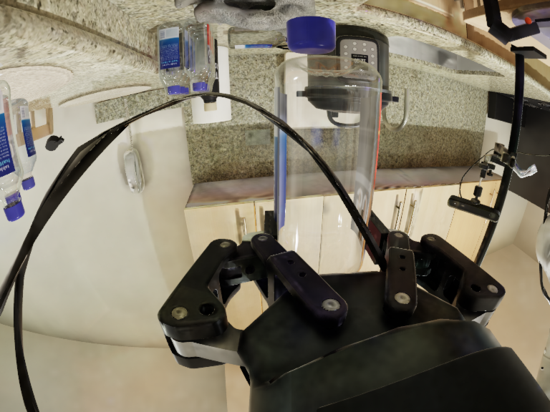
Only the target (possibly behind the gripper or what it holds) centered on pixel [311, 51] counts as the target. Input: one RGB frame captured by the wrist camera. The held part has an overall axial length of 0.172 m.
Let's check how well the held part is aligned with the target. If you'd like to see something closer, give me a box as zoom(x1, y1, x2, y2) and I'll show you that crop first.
zoom(210, 0, 400, 190)
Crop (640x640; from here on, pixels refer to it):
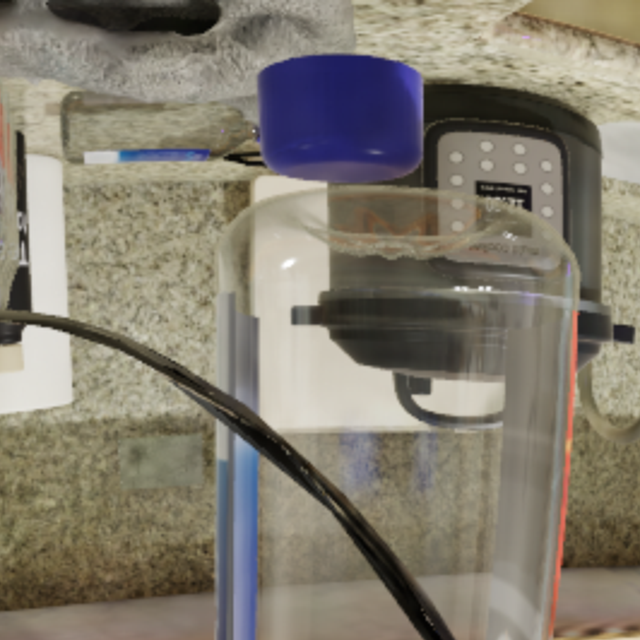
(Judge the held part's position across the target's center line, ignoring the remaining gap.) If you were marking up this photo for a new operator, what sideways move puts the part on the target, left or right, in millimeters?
Left, 9 mm
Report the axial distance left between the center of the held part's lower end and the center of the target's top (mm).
9 mm
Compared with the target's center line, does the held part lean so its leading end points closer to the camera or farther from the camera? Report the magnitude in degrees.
farther, 4°
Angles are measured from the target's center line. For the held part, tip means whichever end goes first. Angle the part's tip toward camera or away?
toward
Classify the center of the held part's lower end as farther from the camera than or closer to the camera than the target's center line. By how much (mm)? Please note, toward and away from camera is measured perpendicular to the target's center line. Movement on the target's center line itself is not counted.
Hard to tell from this view: somewhere between 13 mm closer and 2 mm closer. A closer look or another angle would help.
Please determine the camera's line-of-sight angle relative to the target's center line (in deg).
79°
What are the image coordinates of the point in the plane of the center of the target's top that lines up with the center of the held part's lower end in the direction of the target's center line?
(391,166)
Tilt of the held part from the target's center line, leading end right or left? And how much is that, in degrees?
right, 1°
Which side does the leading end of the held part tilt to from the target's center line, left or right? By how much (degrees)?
right, 1°
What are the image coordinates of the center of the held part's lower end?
(392,214)
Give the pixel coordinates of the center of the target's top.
(342,173)
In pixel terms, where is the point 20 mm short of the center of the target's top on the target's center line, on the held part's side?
(344,273)
